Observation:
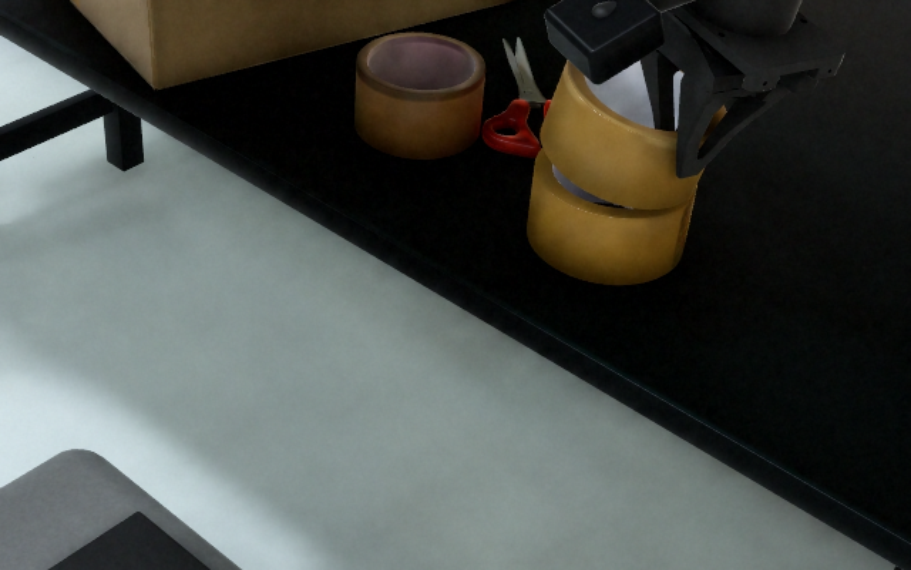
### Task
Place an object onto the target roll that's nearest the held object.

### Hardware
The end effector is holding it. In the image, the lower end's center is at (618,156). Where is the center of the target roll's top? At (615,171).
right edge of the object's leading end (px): (695,183)
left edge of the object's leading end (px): (540,129)
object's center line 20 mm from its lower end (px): (630,129)
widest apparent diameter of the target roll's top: 164 px
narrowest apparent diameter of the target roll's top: 87 px
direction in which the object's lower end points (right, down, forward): [-0.27, 0.72, 0.64]
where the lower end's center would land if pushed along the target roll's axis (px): (615,172)
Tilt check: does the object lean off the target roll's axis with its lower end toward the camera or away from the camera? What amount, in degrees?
1 degree away
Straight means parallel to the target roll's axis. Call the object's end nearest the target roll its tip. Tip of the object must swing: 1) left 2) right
2
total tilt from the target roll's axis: 12 degrees
